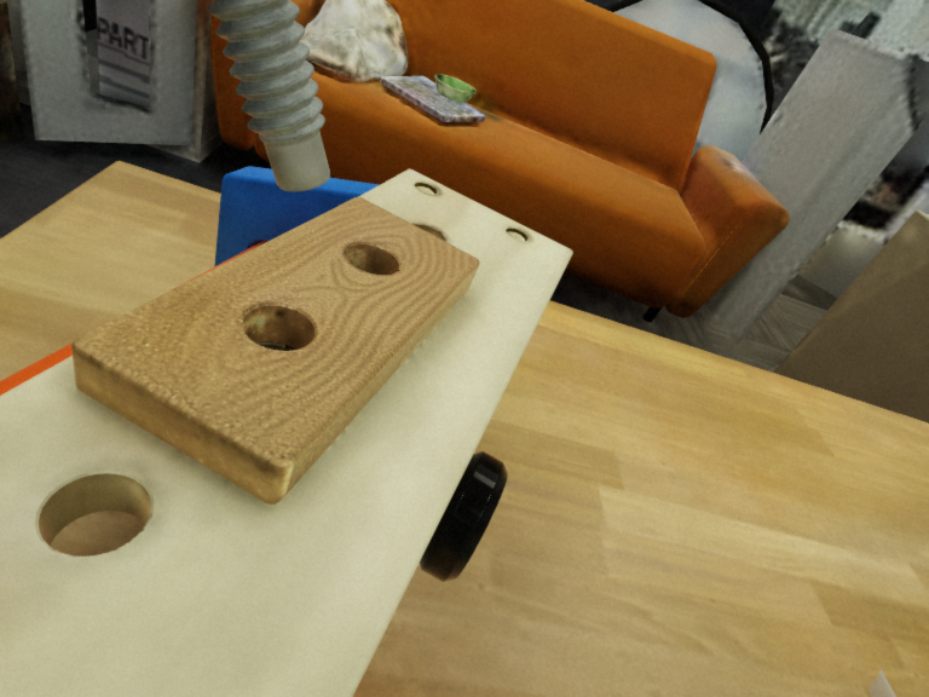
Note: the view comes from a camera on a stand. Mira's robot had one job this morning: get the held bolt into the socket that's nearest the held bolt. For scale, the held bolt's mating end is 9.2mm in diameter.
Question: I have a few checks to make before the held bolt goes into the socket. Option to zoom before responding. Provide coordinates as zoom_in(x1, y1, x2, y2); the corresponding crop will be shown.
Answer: zoom_in(0, 0, 540, 540)
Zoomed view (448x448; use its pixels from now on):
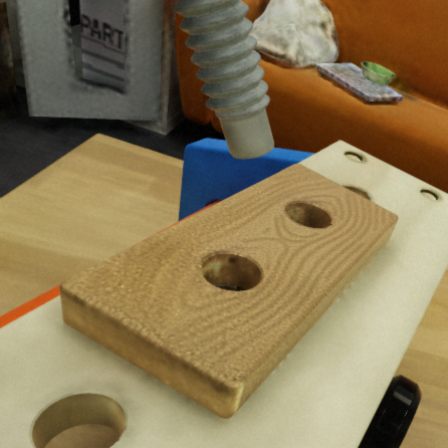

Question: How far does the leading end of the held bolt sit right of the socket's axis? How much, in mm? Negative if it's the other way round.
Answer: -0.3

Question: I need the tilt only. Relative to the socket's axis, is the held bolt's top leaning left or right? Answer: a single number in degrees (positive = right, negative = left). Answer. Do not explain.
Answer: -25

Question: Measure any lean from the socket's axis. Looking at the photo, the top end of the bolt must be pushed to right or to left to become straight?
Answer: right

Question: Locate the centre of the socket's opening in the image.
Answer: (232, 270)

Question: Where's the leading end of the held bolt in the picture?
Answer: (253, 150)

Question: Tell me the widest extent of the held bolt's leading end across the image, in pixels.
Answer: 45 px

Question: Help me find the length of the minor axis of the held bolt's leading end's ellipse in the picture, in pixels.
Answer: 17 px

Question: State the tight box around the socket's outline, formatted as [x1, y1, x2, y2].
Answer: [201, 252, 261, 289]

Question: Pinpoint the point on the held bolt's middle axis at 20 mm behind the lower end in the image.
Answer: (219, 34)

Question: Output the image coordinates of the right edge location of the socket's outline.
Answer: (261, 275)

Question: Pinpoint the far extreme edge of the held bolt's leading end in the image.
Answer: (254, 141)

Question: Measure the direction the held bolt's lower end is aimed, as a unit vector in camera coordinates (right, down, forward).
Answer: [0.09, 0.75, 0.65]

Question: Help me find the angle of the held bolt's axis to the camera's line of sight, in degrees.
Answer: 68 deg

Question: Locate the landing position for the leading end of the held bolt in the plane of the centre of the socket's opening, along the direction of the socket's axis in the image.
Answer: (231, 268)
